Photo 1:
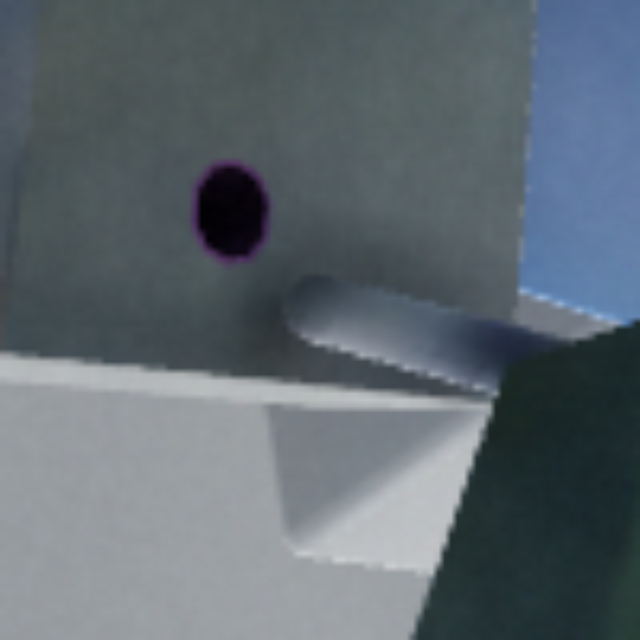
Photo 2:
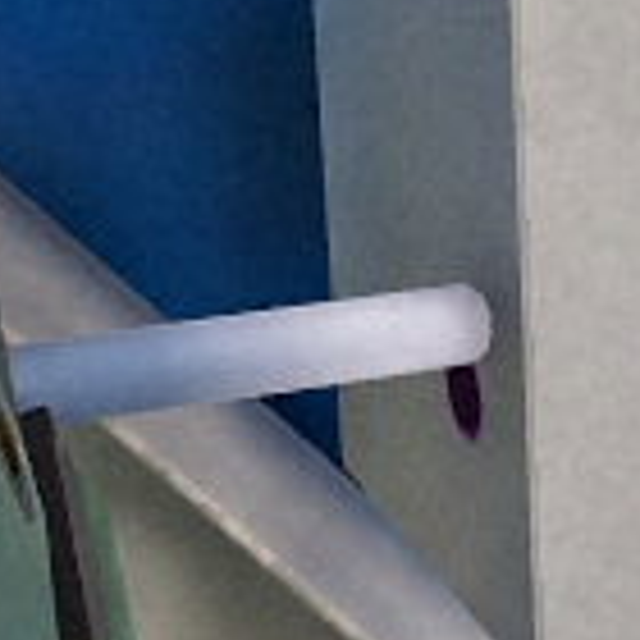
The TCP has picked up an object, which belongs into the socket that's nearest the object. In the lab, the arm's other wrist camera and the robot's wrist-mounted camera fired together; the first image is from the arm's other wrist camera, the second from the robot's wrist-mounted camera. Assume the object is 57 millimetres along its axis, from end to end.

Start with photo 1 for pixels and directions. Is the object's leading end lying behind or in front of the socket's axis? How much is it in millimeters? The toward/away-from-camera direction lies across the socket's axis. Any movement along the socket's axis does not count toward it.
6.3 mm behind
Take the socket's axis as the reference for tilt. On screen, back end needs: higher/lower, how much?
Higher, 11°
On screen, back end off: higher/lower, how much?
Lower, 11°
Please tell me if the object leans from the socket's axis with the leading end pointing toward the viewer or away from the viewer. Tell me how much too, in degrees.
3° toward
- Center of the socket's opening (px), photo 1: (232, 212)
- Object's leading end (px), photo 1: (302, 304)
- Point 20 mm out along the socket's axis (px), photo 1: (400, 198)
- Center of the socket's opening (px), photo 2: (463, 389)
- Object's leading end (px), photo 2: (477, 322)
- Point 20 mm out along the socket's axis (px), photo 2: (216, 427)
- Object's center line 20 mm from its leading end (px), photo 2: (235, 353)
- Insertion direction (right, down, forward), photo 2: [0.97, -0.15, 0.17]
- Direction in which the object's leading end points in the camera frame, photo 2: [0.92, -0.12, 0.36]
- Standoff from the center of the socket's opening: 1.0 mm
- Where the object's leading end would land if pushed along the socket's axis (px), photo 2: (490, 320)
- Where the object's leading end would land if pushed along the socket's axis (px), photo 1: (294, 305)
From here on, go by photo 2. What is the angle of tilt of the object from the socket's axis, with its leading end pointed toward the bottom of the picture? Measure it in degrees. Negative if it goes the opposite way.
1
